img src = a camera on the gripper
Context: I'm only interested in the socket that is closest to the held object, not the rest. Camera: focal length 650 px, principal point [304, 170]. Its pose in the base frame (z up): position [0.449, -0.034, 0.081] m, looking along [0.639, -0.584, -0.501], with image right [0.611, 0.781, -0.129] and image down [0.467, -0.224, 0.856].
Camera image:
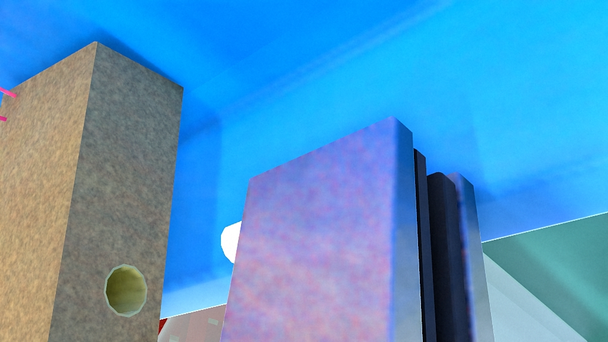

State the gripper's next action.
Tilt the held object's rear end 6 deg down in the image, pivoting on its leading end. Move the held object 0.0037 m down in the image and 0.0038 m towards the camera. Then slide it straight in.
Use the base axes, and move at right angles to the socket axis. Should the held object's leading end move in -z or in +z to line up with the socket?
+z
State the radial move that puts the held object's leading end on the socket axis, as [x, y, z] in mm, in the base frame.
[-1.4, 0.0, 5.1]
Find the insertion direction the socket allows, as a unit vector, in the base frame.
[0.00, -1.00, 0.00]
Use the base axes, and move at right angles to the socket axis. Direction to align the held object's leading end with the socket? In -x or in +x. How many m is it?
-x, 0.0014 m
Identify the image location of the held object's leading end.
[235, 244]
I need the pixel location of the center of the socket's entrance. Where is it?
[126, 290]
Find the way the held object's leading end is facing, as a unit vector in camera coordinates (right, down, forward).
[-0.76, 0.32, 0.56]
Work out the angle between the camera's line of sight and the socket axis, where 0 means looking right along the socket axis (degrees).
37 deg
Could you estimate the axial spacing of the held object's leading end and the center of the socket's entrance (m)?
0.0233 m
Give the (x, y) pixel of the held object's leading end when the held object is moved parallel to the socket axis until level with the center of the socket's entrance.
[140, 265]
